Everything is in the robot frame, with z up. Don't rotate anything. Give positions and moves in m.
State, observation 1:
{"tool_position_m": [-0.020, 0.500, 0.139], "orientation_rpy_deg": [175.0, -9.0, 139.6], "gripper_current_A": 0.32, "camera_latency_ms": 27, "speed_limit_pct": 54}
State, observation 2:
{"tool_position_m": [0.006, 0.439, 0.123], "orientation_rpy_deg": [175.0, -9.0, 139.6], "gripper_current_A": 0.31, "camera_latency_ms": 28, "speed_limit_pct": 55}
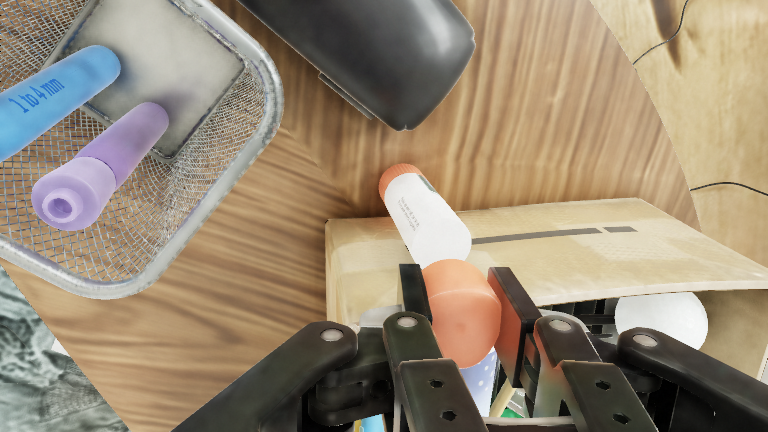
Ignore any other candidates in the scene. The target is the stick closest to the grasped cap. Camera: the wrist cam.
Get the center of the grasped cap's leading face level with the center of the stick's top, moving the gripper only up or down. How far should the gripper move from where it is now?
[0.000, 0.000, -0.039]
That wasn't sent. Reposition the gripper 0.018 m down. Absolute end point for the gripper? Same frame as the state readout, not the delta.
[0.006, 0.439, 0.105]
